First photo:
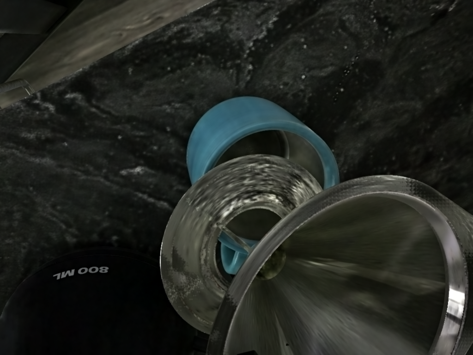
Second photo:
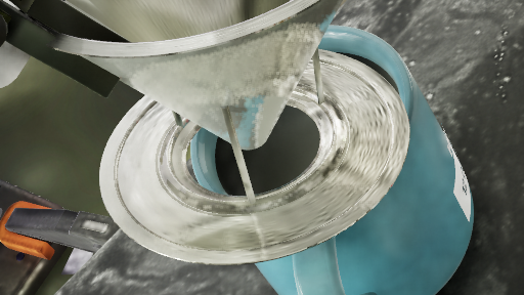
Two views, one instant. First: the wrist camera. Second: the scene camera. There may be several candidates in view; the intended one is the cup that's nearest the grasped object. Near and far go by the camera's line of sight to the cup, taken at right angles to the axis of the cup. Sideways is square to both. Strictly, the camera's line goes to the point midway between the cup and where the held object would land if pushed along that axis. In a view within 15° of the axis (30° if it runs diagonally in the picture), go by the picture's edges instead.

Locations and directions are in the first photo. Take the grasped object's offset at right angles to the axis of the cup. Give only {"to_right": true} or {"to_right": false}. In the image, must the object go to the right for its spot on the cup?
{"to_right": true}
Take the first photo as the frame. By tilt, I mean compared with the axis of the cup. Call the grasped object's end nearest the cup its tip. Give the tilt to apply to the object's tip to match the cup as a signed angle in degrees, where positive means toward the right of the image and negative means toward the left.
+16.0°
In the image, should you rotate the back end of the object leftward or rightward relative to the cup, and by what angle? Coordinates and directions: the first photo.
Leftward, 16.0°
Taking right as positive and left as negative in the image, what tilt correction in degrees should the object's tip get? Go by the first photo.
16.0°
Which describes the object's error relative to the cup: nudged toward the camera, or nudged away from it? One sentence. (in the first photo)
It's nudged away from the camera.
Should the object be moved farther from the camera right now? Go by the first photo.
No
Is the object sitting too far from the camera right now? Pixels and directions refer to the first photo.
Yes
